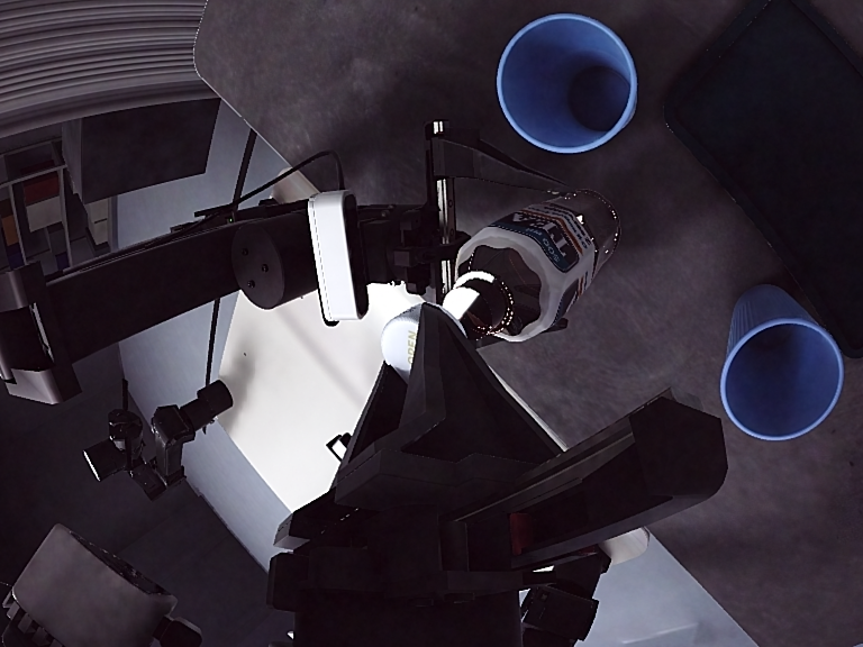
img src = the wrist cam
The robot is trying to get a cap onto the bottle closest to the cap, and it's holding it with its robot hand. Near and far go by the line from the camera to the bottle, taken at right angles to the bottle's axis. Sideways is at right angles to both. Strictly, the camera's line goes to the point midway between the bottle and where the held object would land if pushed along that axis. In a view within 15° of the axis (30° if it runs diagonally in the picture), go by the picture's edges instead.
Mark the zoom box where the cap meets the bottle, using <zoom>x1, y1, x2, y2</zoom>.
<zoom>390, 240, 540, 390</zoom>
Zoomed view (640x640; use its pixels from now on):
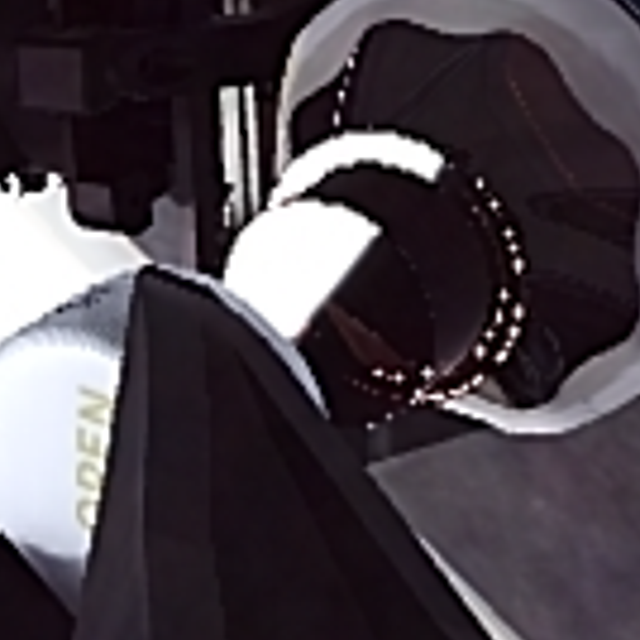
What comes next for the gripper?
It's lined up and straight, so guide it straight on.
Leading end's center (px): (191, 422)
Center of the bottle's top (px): (325, 317)
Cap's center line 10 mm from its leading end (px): (127, 469)
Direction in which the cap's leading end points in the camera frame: [0.55, -0.37, 0.74]
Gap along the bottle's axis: 25.2 mm
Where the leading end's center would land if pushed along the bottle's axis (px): (327, 320)
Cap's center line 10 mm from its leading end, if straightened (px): (127, 469)
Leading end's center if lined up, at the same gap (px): (188, 418)
